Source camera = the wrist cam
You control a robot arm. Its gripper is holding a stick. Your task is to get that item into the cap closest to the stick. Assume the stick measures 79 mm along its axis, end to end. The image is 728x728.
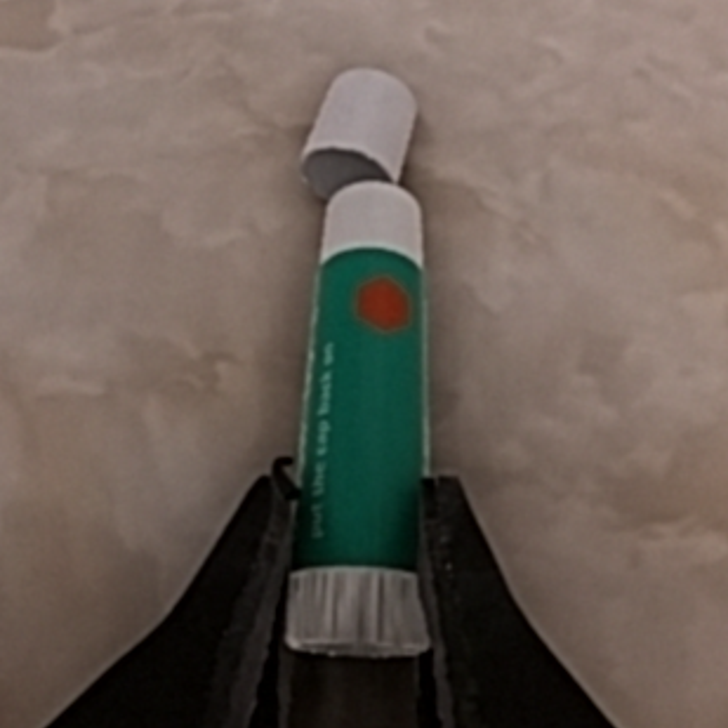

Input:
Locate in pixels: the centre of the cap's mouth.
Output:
(346, 178)
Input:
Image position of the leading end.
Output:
(373, 213)
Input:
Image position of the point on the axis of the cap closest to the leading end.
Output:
(339, 200)
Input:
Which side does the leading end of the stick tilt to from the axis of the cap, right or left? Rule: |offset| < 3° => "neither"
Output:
left
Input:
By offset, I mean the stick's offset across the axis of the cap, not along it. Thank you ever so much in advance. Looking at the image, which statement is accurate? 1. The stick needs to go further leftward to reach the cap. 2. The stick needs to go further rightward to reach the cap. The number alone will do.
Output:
1
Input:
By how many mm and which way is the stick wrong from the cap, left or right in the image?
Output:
7 mm right
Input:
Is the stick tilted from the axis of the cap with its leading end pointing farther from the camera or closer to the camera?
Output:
farther
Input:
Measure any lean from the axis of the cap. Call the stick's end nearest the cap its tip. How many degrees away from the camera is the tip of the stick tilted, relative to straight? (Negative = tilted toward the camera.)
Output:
9°
